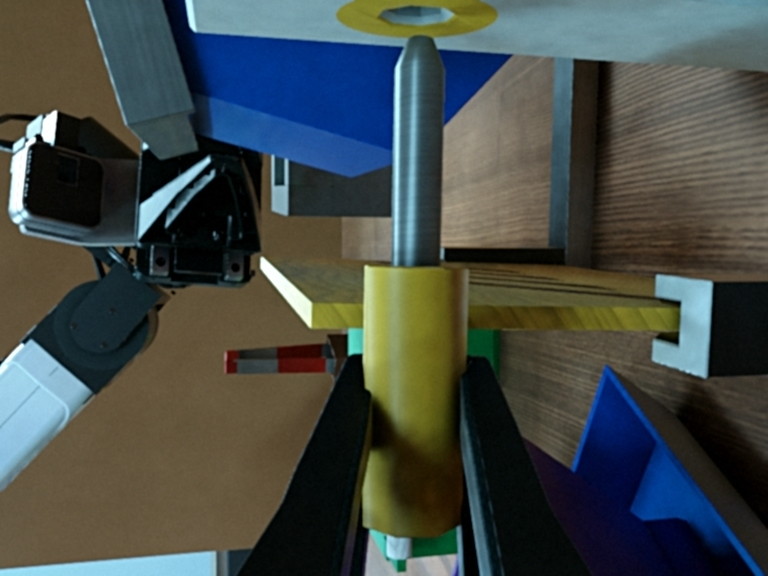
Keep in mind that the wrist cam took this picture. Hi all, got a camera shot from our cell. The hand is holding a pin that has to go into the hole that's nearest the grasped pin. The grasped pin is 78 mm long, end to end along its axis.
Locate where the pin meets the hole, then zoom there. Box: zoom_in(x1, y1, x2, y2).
zoom_in(330, 0, 600, 270)
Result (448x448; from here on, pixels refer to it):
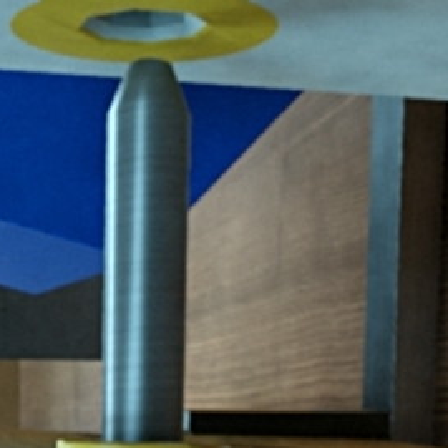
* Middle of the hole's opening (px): (143, 29)
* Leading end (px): (150, 62)
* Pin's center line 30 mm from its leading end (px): (143, 377)
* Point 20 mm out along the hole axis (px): (140, 238)
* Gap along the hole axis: 4 mm
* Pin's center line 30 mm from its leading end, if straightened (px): (145, 377)
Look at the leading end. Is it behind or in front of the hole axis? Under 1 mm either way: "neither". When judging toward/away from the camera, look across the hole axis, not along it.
In front
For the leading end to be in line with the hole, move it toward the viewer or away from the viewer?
Away
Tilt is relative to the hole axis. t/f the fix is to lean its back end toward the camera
false
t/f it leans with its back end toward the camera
true
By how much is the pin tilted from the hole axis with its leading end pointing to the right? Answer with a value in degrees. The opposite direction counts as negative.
0
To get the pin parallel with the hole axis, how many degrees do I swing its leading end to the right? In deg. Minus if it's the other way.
0
